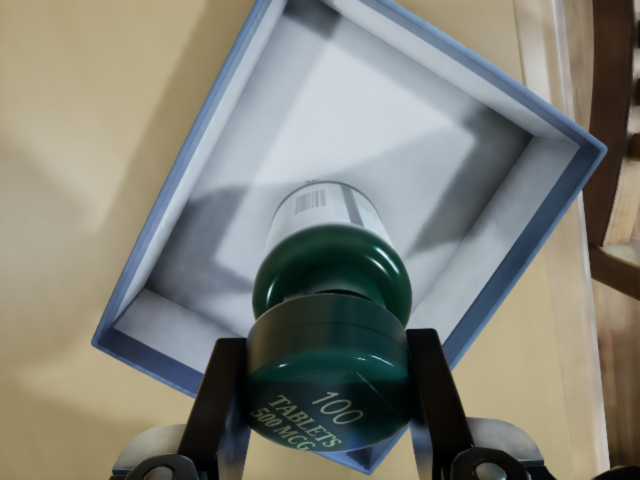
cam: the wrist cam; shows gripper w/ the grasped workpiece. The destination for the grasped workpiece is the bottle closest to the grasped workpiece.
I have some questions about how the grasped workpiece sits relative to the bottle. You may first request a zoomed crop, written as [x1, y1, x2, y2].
[190, 160, 470, 440]
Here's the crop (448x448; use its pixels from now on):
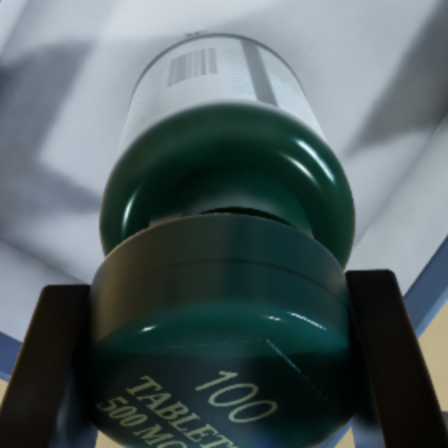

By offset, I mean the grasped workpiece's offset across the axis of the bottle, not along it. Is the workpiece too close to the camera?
Yes.

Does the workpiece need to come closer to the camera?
No.

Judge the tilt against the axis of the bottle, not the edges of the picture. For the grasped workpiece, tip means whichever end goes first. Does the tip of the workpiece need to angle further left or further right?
Further left

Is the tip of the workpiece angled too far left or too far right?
Too far right

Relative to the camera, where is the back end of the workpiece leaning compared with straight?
Away from the camera

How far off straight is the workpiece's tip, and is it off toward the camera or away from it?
23.0°, toward the camera
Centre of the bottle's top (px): (233, 293)
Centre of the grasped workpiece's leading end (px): (219, 299)
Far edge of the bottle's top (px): (238, 374)
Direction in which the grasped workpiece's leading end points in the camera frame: [-0.01, -0.64, 0.76]
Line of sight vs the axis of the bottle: 28.8°
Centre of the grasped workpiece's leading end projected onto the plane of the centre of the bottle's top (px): (217, 272)
